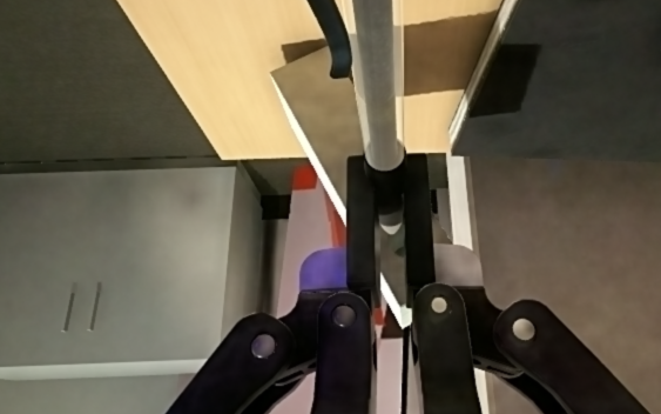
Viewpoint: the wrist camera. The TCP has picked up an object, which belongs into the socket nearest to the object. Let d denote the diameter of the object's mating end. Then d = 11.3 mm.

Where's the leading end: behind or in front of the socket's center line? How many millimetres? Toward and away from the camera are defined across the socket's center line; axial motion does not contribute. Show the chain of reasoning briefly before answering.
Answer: Leading end at [391, 229], socket at [408, 238]
Gap along the axis ≈ 25.0 mm
Pushed straight in, it lands at [393, 251]
Its miss has a component of 12.0 px toward the viewer
Scale that way ≈ 2.42 px/mm
Offset = 12.0 / 2.42 = 5.0 mm
Final answer: 5.0 mm in front
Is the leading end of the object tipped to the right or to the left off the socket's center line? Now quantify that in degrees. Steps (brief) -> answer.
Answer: Leading end at [391, 229]
50 mm back along its center line: [385, 163]
If it were straight, that would be at [384, 163]
The difference has a component of 0.9 px to the right
At about 3.88 px/mm, that's 0.9 / 3.88 = 0.2 mm
Its back end leans asin(0.2 / 50) = 0° that way
Final answer: 0°
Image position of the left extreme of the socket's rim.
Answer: [387, 239]
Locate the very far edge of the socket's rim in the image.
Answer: [406, 219]
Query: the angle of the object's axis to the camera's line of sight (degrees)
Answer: 20
